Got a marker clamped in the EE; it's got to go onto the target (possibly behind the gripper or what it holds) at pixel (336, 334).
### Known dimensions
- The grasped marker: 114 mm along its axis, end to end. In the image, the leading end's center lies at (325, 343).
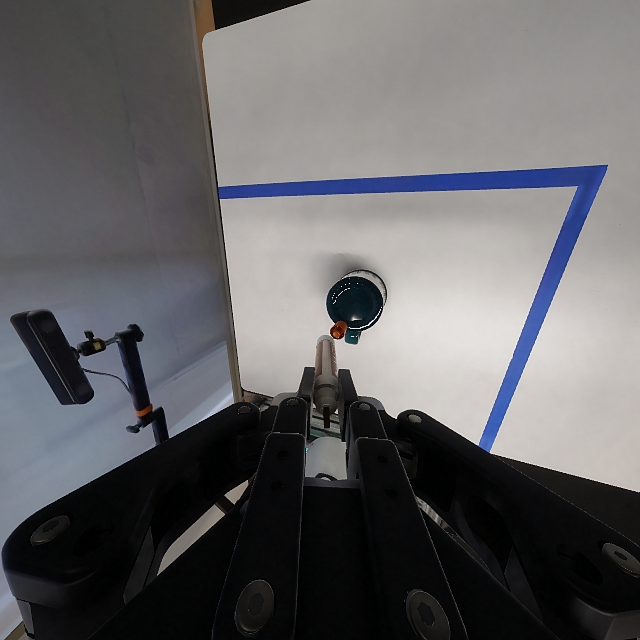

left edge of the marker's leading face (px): (316, 342)
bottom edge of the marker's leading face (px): (325, 351)
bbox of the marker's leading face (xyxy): [316, 334, 334, 351]
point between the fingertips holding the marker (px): (326, 383)
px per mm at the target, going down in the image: 0.8
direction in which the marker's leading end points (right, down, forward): [0.02, -0.22, 0.97]
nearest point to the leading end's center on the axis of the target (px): (327, 348)
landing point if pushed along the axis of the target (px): (334, 330)

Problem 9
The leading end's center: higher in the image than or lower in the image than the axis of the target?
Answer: higher

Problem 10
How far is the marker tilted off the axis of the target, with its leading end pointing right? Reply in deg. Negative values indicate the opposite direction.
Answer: -17

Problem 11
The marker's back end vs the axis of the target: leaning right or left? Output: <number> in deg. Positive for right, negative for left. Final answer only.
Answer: 17

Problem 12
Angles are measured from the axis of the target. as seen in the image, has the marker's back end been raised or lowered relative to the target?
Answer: it's been raised.
